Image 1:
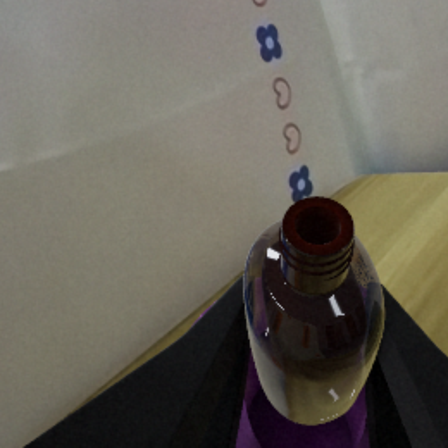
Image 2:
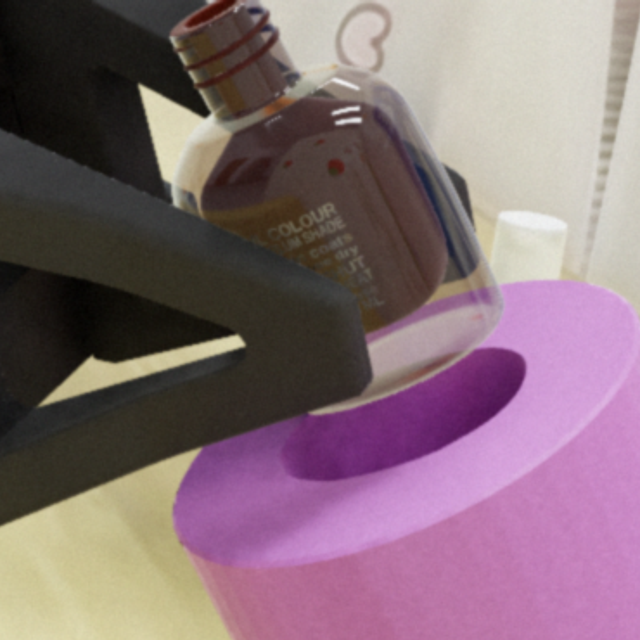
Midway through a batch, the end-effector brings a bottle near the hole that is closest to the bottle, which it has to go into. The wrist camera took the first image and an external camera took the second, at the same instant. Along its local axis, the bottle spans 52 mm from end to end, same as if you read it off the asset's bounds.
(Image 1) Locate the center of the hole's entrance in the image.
(303, 386)

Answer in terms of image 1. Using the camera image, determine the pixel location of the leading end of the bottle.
(307, 353)

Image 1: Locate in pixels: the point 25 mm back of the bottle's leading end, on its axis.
(311, 303)

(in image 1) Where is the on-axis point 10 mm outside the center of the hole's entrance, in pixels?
(306, 367)

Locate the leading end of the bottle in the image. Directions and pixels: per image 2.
(401, 358)

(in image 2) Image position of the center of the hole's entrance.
(402, 412)

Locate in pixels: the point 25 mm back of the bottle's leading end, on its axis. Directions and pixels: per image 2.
(312, 196)

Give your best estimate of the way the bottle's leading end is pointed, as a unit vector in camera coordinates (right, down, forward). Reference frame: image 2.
[0.45, 0.83, 0.32]

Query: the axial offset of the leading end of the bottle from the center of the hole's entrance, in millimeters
8.3

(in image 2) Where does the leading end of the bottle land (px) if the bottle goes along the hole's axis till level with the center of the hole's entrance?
(426, 410)

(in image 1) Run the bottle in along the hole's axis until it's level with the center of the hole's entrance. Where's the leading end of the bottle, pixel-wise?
(305, 369)

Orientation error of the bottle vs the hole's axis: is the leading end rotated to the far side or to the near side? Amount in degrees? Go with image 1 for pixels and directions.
5 deg to the far side

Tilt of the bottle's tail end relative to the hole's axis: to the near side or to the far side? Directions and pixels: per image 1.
near side

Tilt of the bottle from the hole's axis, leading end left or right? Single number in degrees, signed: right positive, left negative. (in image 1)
1

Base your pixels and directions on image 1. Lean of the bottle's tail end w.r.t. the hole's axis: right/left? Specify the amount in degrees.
1 deg left

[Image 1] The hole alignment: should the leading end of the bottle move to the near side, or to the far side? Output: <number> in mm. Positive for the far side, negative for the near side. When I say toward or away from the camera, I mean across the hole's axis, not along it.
-4.2

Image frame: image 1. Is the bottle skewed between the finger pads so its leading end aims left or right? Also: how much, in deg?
0 deg

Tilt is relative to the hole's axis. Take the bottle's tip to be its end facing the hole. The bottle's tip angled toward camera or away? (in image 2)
toward
